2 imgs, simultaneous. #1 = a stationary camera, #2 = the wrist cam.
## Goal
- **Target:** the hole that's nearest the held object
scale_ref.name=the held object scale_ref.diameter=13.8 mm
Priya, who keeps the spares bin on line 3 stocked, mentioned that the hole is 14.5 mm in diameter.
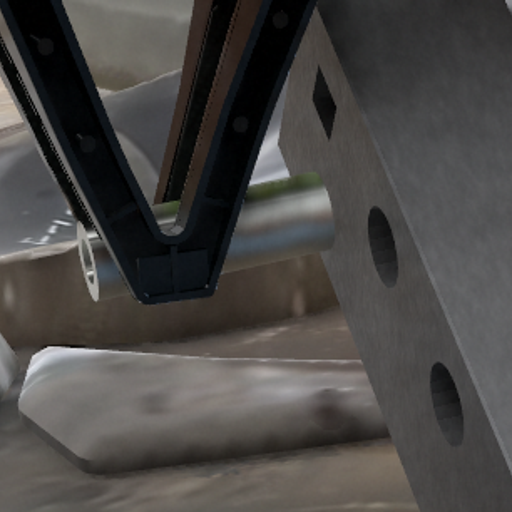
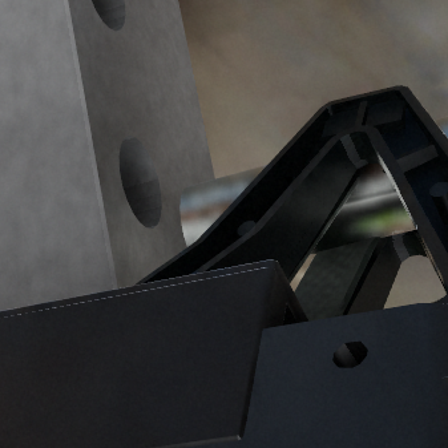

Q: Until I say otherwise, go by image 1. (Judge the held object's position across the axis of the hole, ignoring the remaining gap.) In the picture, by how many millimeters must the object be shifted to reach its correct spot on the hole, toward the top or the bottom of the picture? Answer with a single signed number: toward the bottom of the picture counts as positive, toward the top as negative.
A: +8 mm
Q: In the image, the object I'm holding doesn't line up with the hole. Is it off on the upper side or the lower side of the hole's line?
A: upper
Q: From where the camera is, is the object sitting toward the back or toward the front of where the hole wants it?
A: back
